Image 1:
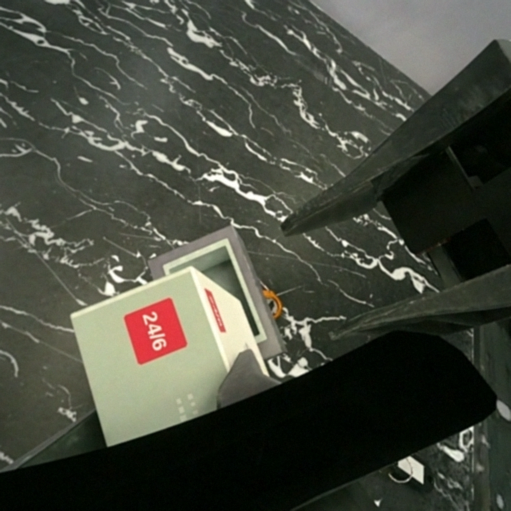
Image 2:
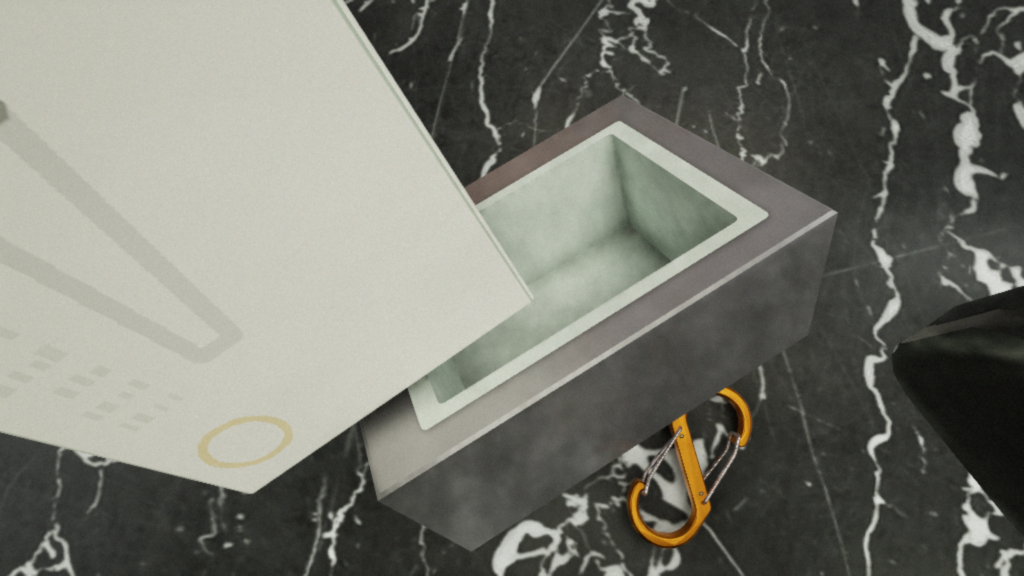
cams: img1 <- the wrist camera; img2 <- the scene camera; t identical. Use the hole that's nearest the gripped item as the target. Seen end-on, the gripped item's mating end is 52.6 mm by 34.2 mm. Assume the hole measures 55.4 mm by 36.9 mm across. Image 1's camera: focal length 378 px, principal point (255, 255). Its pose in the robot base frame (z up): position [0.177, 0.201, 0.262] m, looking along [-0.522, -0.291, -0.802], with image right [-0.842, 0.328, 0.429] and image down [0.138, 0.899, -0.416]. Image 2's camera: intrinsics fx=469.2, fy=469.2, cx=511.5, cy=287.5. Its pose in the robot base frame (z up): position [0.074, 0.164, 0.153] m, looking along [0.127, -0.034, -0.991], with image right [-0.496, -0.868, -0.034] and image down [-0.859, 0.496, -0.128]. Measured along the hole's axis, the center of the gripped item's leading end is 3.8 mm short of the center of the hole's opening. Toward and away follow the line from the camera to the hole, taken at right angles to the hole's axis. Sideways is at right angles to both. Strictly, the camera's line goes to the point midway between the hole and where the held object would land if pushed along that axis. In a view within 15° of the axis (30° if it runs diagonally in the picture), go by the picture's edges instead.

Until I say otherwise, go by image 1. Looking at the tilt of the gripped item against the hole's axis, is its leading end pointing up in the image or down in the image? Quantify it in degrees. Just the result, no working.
3° up
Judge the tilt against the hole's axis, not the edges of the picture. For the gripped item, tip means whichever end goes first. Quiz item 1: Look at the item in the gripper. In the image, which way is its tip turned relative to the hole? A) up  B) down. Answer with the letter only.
A
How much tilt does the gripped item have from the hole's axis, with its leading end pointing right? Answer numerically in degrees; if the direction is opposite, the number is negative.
-5
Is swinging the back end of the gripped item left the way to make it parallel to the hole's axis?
Yes
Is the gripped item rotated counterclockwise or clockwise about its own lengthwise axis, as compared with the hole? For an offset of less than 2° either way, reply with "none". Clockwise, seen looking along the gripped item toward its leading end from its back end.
none
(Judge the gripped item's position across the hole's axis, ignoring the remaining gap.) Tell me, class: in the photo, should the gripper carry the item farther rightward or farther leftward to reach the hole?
It should carry it farther leftward.
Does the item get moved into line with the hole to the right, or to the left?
left
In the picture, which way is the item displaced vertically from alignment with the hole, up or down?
Down
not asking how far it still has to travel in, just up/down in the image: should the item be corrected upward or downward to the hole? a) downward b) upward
b
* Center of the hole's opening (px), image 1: (212, 300)
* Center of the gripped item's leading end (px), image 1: (227, 357)
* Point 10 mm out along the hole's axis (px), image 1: (207, 297)
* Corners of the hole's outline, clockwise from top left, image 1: (168, 269), (225, 244), (260, 334), (198, 360)
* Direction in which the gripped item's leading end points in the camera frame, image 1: [0.07, 0.20, 0.98]
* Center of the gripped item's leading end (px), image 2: (368, 322)
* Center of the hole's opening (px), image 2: (539, 246)
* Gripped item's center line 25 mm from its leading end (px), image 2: (255, 234)
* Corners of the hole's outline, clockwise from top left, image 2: (384, 267), (610, 133), (740, 219), (439, 405)
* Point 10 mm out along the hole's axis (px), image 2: (522, 205)
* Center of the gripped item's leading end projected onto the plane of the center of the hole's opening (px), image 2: (380, 334)
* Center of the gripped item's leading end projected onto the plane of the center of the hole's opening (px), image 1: (229, 357)
